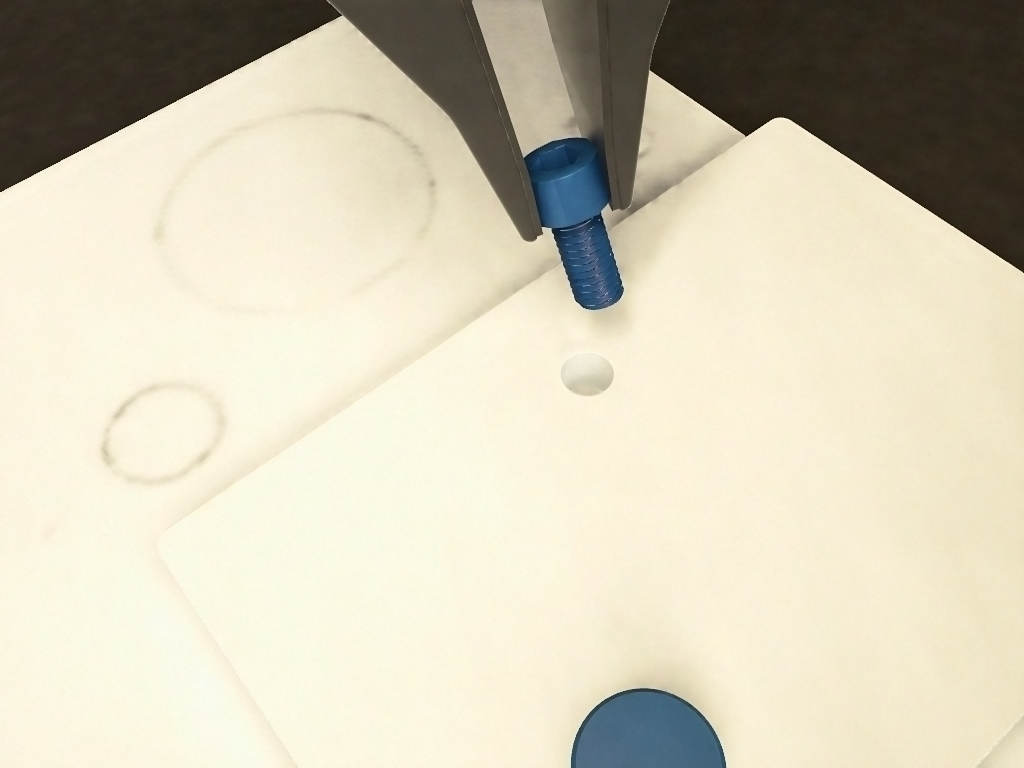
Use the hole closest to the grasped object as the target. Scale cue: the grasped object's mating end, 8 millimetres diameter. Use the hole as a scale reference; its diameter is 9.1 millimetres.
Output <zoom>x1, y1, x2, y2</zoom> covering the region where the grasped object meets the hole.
<zoom>460, 120, 780, 440</zoom>
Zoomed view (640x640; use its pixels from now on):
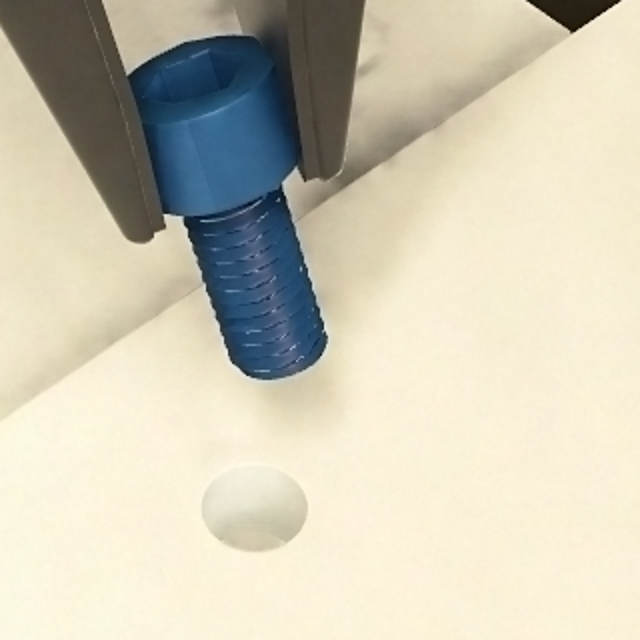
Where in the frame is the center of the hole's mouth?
[254, 506]
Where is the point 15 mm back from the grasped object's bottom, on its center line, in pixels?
[229, 194]
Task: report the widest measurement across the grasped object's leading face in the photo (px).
100
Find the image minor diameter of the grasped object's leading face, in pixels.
55
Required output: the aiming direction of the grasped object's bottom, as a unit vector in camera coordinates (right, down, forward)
[0.31, 0.74, 0.60]
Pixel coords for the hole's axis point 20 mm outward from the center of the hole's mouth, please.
[257, 365]
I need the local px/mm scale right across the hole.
11.4
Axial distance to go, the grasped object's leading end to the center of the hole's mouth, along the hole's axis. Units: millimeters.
18 mm
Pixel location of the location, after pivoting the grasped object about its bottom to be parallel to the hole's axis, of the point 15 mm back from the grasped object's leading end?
[284, 224]
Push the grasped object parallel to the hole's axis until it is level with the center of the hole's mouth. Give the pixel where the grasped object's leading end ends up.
[274, 477]
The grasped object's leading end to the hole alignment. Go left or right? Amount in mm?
2 mm left
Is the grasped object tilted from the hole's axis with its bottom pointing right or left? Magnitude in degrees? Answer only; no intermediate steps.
16° right
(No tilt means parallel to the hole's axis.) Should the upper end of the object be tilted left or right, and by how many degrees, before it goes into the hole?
Right, 16 degrees
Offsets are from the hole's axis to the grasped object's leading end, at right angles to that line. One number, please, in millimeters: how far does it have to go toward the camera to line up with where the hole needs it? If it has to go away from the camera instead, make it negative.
+3 mm
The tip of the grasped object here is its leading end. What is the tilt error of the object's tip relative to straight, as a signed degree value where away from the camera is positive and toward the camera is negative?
-16°
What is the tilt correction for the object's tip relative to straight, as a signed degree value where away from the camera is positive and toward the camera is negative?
+16°
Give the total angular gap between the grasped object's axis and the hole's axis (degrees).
23
